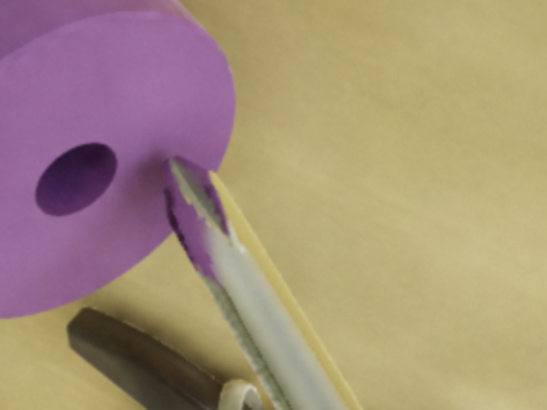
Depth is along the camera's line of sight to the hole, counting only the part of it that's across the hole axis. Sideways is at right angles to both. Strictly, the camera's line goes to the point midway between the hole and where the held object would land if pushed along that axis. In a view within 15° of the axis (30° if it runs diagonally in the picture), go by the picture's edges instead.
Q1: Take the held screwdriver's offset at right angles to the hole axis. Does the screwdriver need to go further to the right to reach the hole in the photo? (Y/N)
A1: N
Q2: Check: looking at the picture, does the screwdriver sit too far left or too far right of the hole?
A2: Too far right
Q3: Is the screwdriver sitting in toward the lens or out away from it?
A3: out
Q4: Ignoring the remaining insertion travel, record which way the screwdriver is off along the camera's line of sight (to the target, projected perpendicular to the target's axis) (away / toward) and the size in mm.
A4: Away, 4.2 mm
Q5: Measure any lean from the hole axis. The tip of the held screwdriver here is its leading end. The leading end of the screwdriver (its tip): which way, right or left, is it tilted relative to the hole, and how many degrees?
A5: Right, 8°
